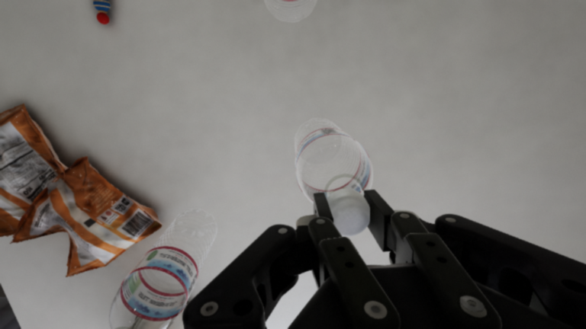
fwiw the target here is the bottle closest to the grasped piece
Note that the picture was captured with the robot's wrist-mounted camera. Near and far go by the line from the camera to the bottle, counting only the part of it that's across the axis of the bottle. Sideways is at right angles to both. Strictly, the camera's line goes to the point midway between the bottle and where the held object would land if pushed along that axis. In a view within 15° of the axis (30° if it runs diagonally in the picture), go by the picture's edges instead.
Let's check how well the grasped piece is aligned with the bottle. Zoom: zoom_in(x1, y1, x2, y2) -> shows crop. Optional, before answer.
zoom_in(300, 170, 400, 270)
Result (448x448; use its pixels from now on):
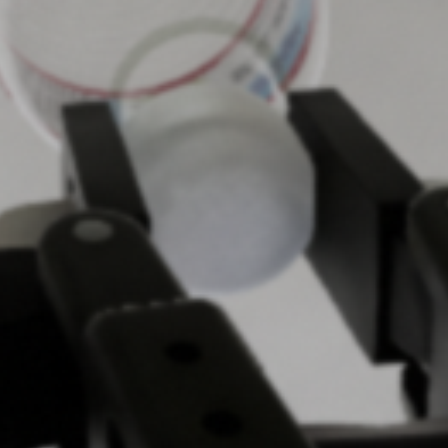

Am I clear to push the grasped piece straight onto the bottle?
Not yet. Swing the grasped piece's rear end 2° away from the camera, pivoting on its leading end. Shift the grasped piece 4.1 mm right and 4.0 mm towards the camera. Then guide it straight on.

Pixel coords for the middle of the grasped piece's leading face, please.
(202, 174)

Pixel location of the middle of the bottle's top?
(214, 133)

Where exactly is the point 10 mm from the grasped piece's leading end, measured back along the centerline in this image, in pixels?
(217, 206)

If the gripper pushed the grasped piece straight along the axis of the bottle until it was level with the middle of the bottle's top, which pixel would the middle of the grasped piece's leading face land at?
(199, 167)

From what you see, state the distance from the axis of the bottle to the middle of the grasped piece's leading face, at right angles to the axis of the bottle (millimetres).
5.7
